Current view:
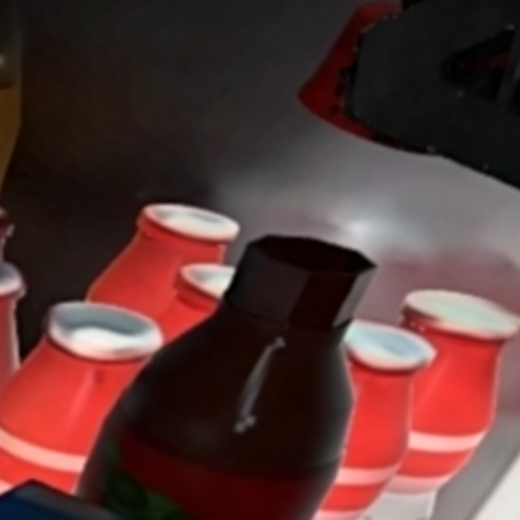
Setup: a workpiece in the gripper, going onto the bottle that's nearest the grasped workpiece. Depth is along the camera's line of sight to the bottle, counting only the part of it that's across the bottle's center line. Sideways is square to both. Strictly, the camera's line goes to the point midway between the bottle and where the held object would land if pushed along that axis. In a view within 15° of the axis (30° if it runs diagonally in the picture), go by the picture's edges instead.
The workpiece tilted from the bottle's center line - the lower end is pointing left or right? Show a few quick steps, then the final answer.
Lower end at (375, 119)
10 mm back along its center line: (413, 64)
If it were straight, that would be at (404, 61)
The difference has a component of 10.6 px right
At about 6.02 px/mm, that's 10.6 / 6.02 = 1.8 mm
Its back end leans asin(1.8 / 10) = 10° that way, so its lower end points left
So: left
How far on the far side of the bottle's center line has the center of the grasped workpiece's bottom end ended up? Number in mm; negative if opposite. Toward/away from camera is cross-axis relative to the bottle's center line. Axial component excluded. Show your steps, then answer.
Lower end at (375, 119), bottle at (310, 253)
Gap along the axis ≈ 26.1 mm
Pushed straight on, it lands at (307, 256)
Its miss has a component of 3.2 px closer to the camera
Scale that way ≈ 1.47 px/mm
Offset = 3.2 / 1.47 = 2.2 mm
So: -2.2
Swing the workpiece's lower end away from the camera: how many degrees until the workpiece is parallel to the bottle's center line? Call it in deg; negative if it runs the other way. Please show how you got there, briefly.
Lower end at (375, 119)
10 mm back along its center line: (413, 64)
If it were straight, that would be at (404, 61)
The difference has a component of 0.4 px closer to the camera
At about 1.07 px/mm, that's 0.4 / 1.07 = 0.4 mm
Its back end leans asin(0.4 / 10) = 2° that way, so its lower end points farther from the camera
So: -2
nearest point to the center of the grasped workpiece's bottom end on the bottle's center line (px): (378, 117)
